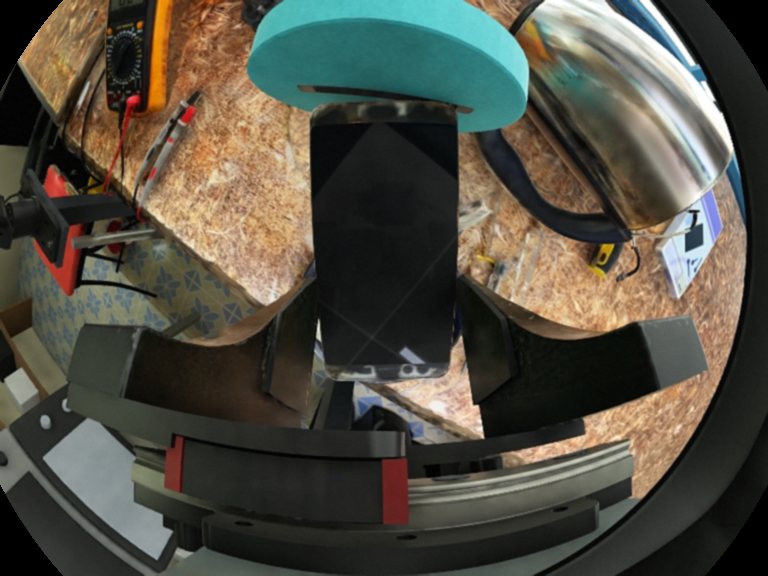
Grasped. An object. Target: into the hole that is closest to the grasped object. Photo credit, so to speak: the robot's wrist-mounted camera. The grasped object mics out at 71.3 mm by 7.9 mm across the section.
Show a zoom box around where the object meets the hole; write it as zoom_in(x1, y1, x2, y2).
zoom_in(180, 0, 640, 460)
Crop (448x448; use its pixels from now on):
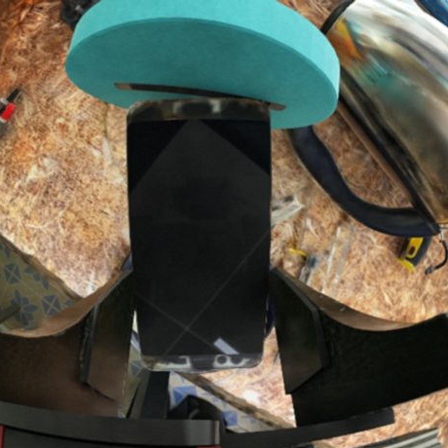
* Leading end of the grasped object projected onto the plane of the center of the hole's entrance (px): (199, 91)
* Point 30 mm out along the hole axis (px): (190, 146)
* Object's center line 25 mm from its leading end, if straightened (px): (190, 145)
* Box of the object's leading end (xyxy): [133, 96, 262, 104]
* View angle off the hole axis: 69°
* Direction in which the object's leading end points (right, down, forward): [-0.02, -0.96, -0.28]
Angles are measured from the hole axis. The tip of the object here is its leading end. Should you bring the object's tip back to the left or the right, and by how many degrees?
The right, 9°
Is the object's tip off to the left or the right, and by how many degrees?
The left, 9°
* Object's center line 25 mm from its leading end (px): (199, 146)
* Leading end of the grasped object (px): (198, 99)
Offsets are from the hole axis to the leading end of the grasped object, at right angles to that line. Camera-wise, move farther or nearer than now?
Farther
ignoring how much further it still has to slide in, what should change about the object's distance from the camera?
make it farther
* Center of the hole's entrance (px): (199, 92)
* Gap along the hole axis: 5 mm
